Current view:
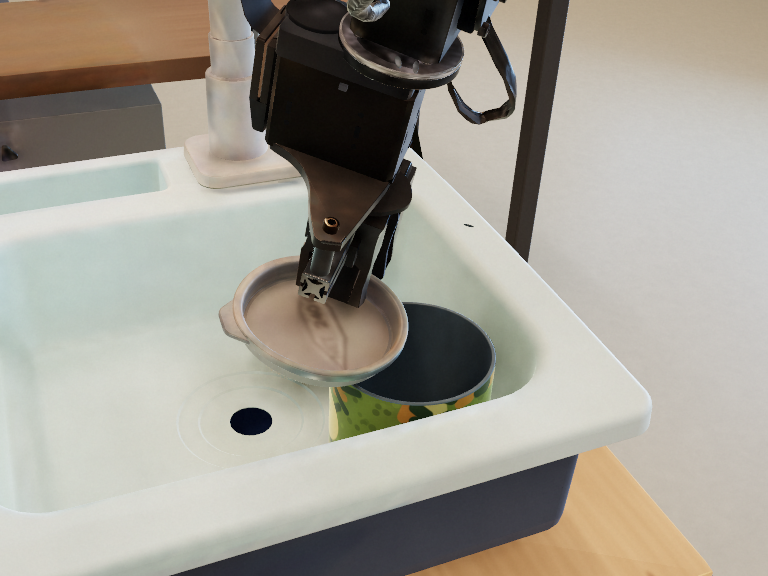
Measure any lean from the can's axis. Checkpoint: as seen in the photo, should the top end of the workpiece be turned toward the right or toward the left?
left
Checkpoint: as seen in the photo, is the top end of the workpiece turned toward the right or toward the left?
right
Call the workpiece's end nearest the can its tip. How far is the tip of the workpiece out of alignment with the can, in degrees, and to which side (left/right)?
11 degrees, left
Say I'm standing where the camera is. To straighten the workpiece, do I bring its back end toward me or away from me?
Away
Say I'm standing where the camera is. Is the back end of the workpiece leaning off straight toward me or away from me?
Toward
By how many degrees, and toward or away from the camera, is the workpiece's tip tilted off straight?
6 degrees, away from the camera.
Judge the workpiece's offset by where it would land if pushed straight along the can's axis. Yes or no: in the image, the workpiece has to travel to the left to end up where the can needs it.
No
